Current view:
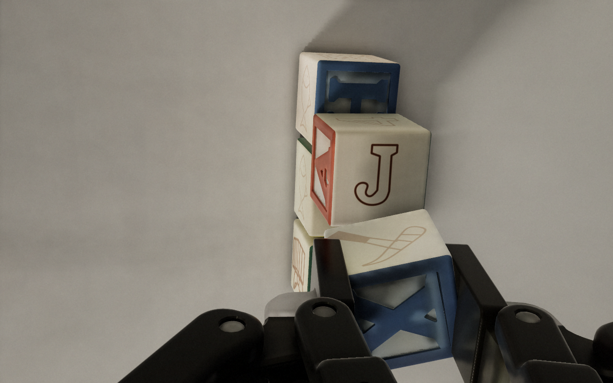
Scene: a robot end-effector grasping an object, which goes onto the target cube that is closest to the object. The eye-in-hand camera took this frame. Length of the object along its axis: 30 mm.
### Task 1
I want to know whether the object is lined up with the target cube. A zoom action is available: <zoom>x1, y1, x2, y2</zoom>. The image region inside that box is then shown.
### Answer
<zoom>210, 143, 450, 383</zoom>
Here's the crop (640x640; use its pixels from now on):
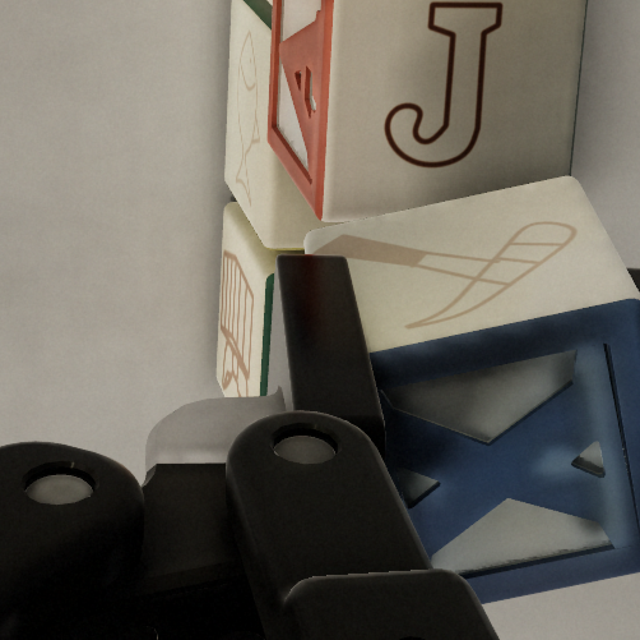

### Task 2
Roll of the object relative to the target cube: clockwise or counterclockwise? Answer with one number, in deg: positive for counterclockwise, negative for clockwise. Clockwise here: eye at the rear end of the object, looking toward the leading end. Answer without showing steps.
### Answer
15

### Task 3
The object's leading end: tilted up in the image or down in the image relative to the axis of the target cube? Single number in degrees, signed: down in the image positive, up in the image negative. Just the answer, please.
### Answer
-3

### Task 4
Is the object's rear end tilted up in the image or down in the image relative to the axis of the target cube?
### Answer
Down

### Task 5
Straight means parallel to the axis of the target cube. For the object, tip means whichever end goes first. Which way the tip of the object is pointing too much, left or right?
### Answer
It points too much to the right.

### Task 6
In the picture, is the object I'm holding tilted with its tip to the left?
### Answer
No

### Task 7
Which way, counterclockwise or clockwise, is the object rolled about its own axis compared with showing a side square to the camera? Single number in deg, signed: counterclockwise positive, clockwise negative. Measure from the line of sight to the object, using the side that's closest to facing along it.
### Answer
-6

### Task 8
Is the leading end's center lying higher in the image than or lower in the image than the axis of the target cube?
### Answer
Higher

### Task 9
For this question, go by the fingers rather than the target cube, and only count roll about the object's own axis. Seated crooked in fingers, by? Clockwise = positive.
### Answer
-15°

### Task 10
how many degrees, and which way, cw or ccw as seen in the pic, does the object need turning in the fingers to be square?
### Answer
15° cw
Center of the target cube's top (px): (374, 196)
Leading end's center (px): (461, 319)
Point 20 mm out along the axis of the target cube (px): (417, 250)
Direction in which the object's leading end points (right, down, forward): [-0.04, -0.35, 0.94]
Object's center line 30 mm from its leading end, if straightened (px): (564, 450)
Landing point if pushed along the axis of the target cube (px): (354, 184)
